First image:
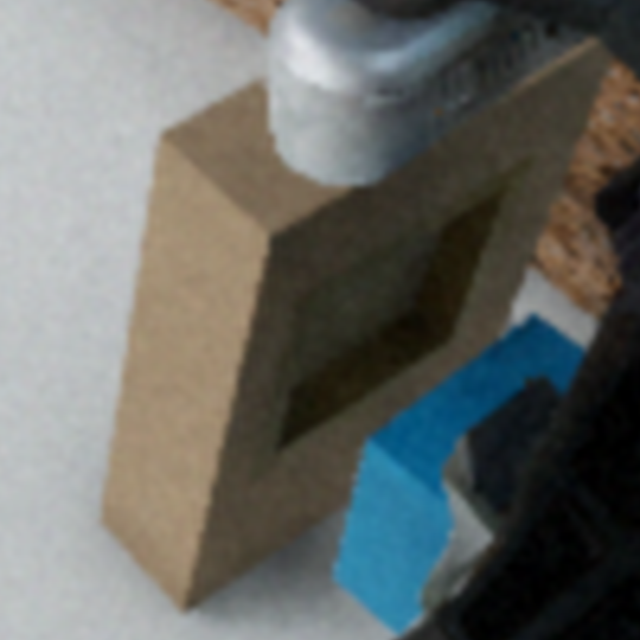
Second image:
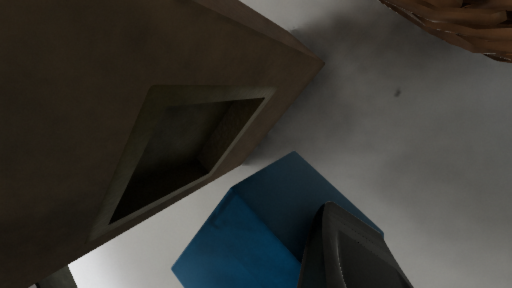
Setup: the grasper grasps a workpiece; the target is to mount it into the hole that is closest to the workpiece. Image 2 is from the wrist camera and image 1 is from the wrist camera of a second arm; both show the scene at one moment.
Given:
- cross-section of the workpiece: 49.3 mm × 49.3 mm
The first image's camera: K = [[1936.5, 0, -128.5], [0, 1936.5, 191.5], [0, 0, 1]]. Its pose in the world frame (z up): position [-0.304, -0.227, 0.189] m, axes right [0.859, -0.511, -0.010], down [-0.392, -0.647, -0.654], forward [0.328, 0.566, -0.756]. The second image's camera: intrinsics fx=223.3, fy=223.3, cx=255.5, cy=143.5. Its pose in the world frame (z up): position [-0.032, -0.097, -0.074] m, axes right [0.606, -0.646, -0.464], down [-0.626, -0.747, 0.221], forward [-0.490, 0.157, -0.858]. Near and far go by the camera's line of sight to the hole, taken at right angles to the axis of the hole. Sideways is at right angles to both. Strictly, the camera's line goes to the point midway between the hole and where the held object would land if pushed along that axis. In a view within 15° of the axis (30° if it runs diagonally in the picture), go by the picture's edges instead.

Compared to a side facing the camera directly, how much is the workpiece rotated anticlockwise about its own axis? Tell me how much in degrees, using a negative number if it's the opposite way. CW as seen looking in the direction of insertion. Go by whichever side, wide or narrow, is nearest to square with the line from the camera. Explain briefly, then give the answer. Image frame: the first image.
Across its leading end, its midline runs from (347, 512) to (509, 385)
Square to the camera, that would run from (352, 539) to (509, 354)
So it's rolled about 34° clockwise
So: -34
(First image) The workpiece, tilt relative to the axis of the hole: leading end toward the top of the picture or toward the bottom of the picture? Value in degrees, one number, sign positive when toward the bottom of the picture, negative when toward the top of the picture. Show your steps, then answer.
Leading end at (430, 447)
10 mm back along its center line: (469, 478)
If it were straight, that would be at (466, 481)
The difference has a component of 3.9 px toward the top of the picture
At about 5.01 px/mm, that's 3.9 / 5.01 = 0.8 mm
Its rear end leans asin(0.8 / 10) = 5° that way, so its leading end points toward the bottom of the picture
So: 5
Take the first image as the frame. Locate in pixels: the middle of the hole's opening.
(387, 323)
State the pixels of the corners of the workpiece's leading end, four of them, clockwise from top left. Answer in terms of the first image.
(365, 438), (534, 310), (487, 454), (330, 579)
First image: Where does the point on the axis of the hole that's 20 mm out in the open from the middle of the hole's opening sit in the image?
(458, 387)
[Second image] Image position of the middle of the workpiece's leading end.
(238, 203)
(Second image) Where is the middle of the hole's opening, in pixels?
(196, 153)
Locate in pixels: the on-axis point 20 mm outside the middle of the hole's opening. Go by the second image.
(230, 192)
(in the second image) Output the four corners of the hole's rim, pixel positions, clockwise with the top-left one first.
(165, 106), (265, 97), (208, 173), (107, 225)
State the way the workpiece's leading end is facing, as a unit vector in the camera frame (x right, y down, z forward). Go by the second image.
[-0.69, -0.67, 0.26]
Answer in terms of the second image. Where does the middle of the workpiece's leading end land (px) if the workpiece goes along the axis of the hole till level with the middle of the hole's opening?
(201, 162)
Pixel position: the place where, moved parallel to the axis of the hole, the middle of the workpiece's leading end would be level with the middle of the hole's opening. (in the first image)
(348, 369)
